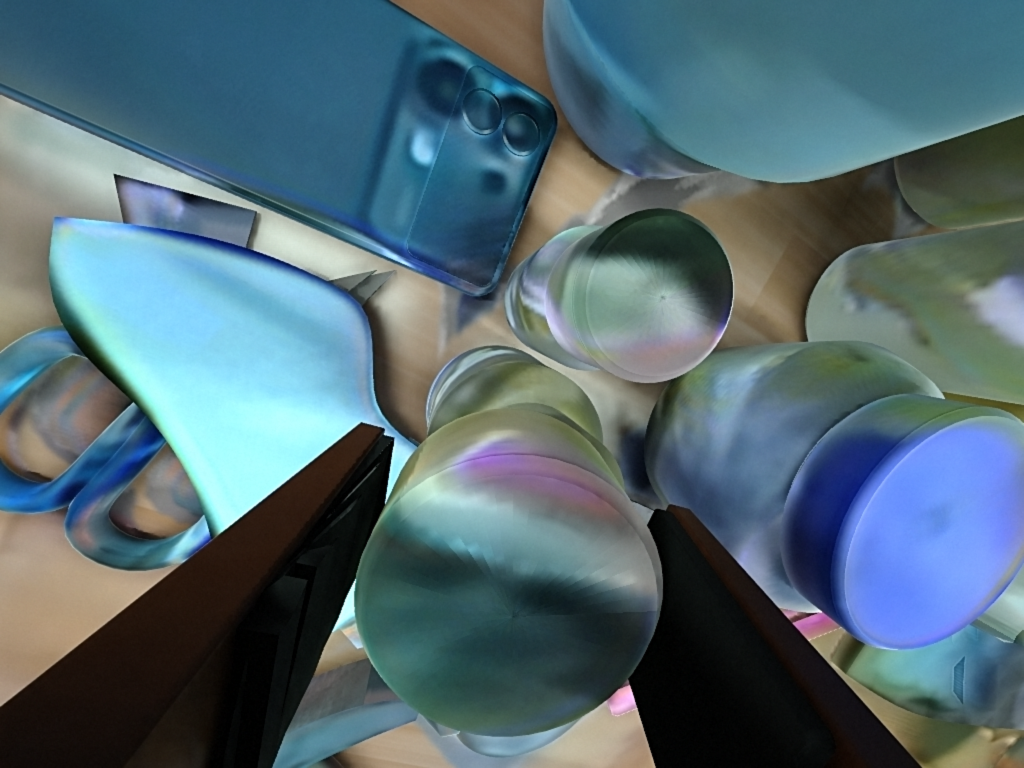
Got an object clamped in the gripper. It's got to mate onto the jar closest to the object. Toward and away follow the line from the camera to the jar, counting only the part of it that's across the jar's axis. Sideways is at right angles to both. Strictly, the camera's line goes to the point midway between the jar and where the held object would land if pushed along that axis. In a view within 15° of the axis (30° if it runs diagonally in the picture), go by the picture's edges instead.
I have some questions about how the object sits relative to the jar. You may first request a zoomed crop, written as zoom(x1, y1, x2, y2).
zoom(260, 250, 770, 760)
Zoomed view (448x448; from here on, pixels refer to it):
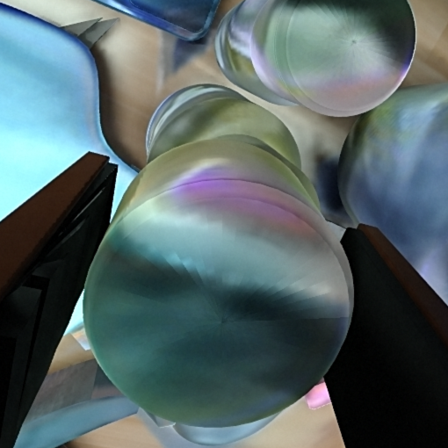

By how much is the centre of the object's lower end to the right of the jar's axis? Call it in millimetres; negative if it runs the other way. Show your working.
Leading end at (215, 240), jar at (253, 223)
Gap along the axis ≈ 7.3 mm
Pushed straight on, it lands at (210, 224)
Its miss has a component of 39.6 px to the left
Scale that way ≈ 3.92 px/mm
Offset = 39.6 / 3.92 = 10.1 mm
Answer: -10.1

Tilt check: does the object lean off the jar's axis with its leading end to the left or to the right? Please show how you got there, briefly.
Leading end at (215, 240)
20 mm back along its center line: (219, 308)
If it were straight, that would be at (236, 306)
The difference has a component of 16.5 px to the left
At about 5.97 px/mm, that's 16.5 / 5.97 = 2.8 mm
Its rear end leans asin(2.8 / 20) = 8° that way, so its leading end points to the right
Answer: right

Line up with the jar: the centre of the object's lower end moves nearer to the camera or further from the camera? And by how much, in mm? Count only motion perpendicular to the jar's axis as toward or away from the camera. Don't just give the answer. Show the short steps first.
Leading end at (215, 240), jar at (253, 223)
Gap along the axis ≈ 7.3 mm
Pushed straight on, it lands at (210, 224)
Its miss has a component of 18.1 px nearer to the camera
Scale that way ≈ 3.46 px/mm
Offset = 18.1 / 3.46 = 5.2 mm
Answer: further, 5.2 mm

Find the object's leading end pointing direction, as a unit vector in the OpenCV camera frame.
[-0.05, -0.21, 0.98]

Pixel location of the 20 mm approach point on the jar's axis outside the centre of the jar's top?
(282, 274)

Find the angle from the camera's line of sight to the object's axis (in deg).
33°

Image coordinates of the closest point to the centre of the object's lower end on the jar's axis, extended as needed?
(262, 239)
